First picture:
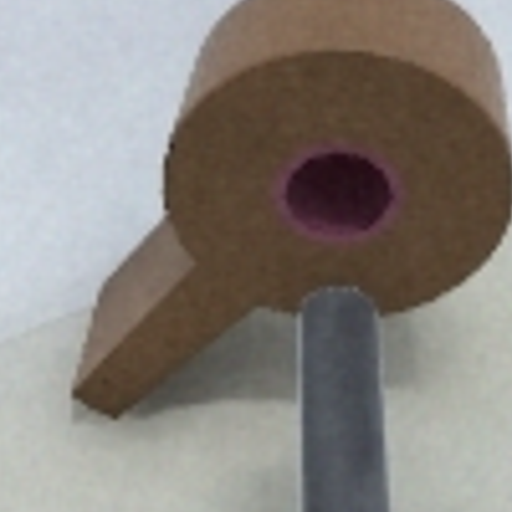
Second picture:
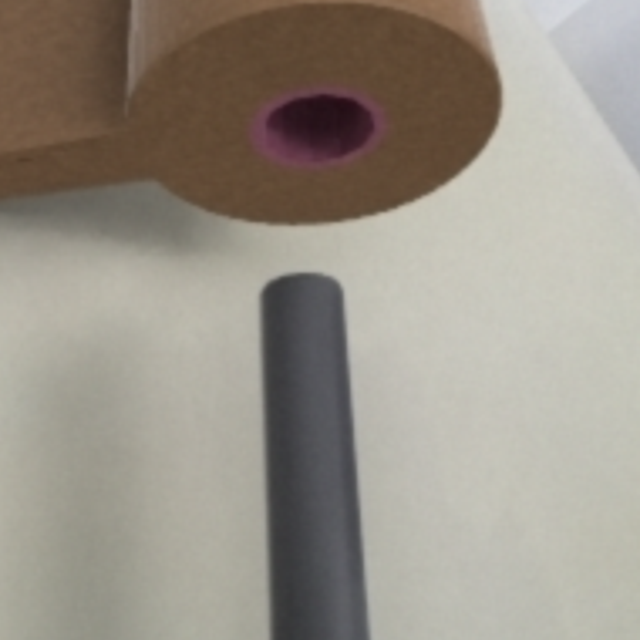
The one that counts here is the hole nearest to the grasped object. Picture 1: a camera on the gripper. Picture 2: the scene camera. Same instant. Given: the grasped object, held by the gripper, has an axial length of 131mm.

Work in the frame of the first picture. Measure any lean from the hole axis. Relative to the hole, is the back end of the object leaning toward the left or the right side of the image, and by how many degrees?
Toward the right side, 4 degrees

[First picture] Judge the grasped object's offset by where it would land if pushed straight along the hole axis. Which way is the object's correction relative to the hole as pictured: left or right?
Left

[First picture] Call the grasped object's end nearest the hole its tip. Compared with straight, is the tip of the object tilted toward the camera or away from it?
The tip is tilted 6° toward the camera.

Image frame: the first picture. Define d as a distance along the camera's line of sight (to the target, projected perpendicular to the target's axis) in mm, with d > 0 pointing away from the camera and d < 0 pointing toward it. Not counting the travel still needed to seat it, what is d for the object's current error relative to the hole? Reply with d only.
7

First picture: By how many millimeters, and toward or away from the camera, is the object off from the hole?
7 mm away from the camera.
